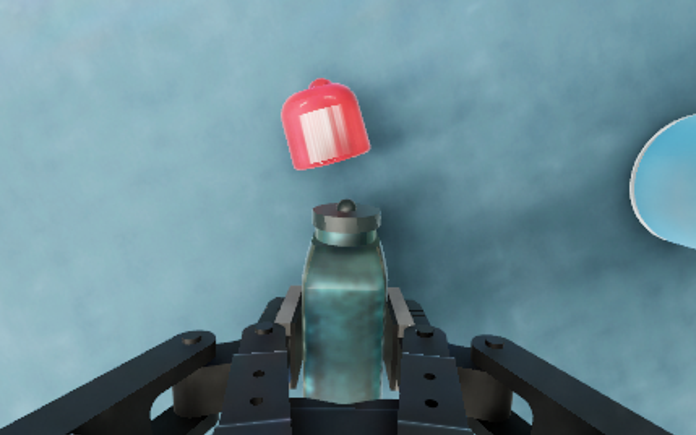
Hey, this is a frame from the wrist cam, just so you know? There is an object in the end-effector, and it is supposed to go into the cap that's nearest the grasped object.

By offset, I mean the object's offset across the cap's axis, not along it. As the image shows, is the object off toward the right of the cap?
Yes
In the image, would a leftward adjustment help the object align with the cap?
Yes
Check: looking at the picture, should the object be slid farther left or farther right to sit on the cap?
Farther left
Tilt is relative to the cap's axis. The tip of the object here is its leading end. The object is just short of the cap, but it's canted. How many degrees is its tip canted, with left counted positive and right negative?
-16°
